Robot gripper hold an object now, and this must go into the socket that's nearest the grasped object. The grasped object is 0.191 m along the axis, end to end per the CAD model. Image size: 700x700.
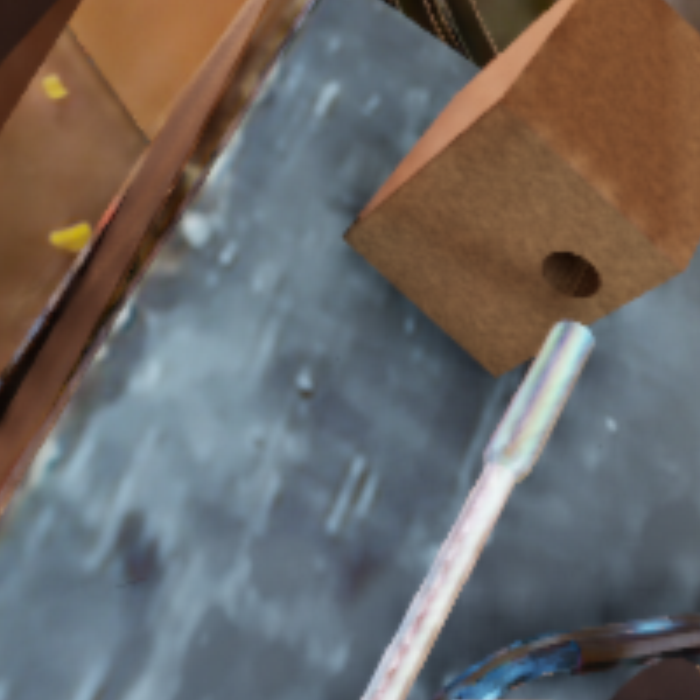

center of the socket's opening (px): (570, 275)
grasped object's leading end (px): (574, 334)
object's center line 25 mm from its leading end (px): (519, 432)
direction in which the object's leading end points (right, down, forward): [0.44, -0.58, 0.68]
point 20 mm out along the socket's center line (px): (528, 347)

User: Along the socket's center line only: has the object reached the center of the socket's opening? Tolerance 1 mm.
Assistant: no
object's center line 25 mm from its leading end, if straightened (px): (520, 432)
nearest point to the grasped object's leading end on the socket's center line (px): (556, 300)
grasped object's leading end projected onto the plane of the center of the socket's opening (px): (588, 309)

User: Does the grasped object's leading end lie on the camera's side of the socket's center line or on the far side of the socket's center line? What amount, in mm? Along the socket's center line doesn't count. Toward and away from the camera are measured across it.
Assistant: 6.4 mm to the far side

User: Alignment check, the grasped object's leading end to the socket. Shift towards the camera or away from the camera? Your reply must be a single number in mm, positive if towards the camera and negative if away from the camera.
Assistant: 6.4
